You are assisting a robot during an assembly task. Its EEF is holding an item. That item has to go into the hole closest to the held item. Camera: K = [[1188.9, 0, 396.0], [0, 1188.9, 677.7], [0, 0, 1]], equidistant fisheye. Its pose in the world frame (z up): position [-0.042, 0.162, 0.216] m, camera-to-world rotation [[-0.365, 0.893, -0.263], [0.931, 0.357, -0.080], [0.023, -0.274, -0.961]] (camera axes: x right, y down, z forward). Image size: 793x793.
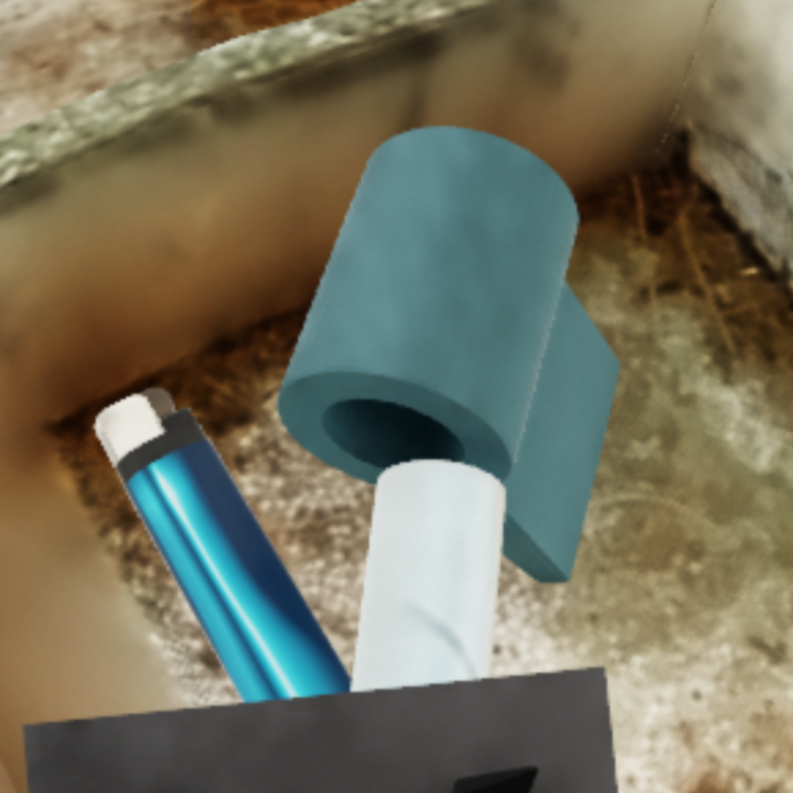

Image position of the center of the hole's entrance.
[393, 439]
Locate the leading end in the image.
[441, 487]
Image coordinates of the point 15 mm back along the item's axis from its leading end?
[431, 582]
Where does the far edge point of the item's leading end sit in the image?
[432, 512]
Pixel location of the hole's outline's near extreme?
[401, 405]
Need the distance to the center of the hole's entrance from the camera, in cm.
17.5 cm
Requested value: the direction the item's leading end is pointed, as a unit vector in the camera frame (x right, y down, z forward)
[0.11, -0.96, 0.26]
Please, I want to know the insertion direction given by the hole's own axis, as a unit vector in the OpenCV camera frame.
[0.27, -0.92, 0.27]
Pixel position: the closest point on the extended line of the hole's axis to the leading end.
[385, 462]
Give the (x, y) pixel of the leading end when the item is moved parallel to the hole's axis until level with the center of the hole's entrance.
[448, 463]
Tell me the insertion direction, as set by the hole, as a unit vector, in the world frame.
[-0.99, -0.10, 0.00]
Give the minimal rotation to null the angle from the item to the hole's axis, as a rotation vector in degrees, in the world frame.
[0, -1, -10]
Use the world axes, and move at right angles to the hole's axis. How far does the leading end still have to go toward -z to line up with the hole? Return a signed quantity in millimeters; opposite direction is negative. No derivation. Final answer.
-3.2
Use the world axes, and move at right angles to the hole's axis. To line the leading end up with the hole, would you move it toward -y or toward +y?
-y
